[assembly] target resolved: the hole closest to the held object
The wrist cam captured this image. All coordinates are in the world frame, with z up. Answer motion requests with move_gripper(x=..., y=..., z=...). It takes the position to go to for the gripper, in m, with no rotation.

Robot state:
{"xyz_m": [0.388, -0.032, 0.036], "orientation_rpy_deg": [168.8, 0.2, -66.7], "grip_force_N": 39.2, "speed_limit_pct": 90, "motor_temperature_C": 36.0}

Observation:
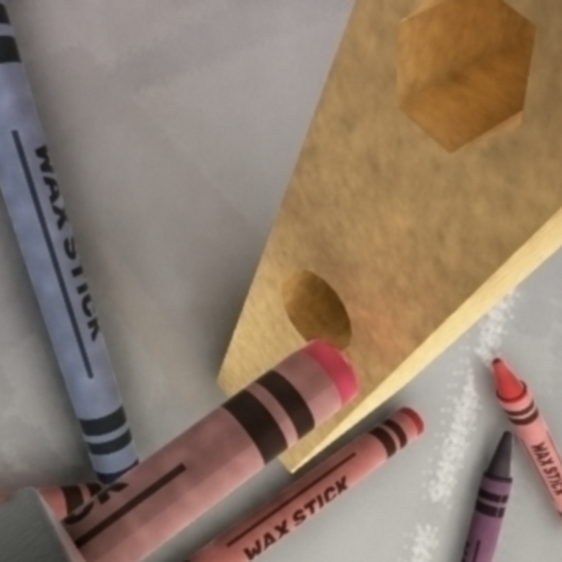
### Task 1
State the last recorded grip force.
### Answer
39.2 N
